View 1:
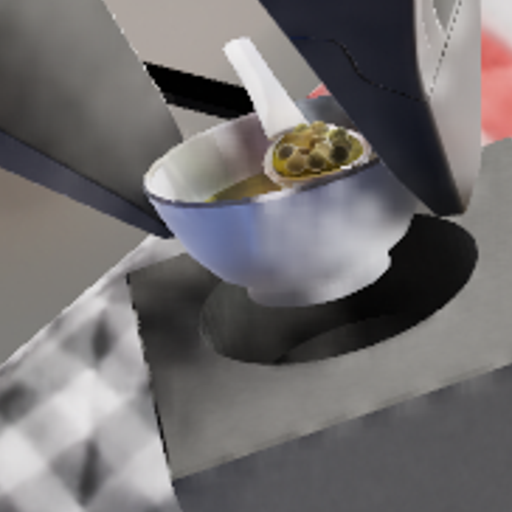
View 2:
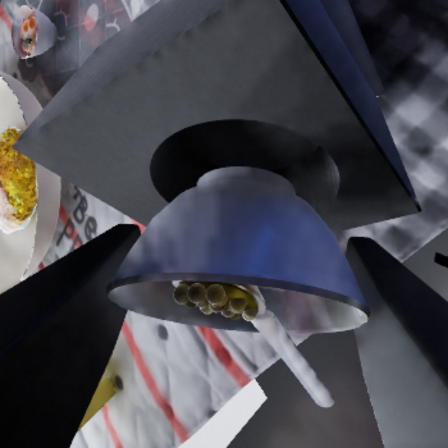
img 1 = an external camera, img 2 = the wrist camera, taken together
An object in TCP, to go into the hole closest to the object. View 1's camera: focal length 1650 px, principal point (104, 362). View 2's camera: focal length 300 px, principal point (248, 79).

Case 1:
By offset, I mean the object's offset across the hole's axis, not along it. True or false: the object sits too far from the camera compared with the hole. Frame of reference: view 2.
False
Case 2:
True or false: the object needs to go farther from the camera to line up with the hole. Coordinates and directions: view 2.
True
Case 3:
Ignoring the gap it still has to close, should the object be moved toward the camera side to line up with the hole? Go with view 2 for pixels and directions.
No
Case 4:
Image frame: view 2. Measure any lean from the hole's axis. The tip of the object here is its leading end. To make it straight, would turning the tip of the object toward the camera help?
No
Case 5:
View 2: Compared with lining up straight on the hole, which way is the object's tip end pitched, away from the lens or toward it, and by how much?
Toward the lens, 6°
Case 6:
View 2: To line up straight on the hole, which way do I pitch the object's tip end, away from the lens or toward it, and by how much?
Away from the lens, 6°
